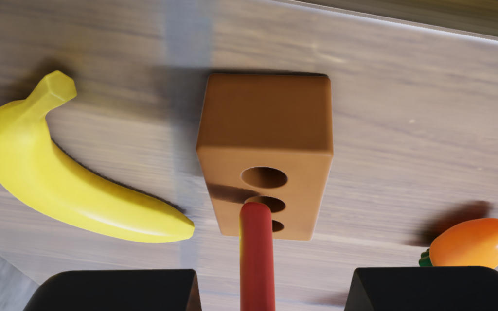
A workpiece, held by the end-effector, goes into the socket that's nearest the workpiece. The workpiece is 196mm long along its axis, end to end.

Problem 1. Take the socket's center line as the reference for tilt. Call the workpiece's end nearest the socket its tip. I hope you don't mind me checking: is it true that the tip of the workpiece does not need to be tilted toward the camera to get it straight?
No
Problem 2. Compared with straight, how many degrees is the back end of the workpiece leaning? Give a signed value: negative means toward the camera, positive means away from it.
-10°
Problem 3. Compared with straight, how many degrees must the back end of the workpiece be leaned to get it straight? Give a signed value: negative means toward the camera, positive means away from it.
+10°
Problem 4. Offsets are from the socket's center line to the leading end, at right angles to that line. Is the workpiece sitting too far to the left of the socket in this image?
Yes
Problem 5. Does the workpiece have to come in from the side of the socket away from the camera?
No
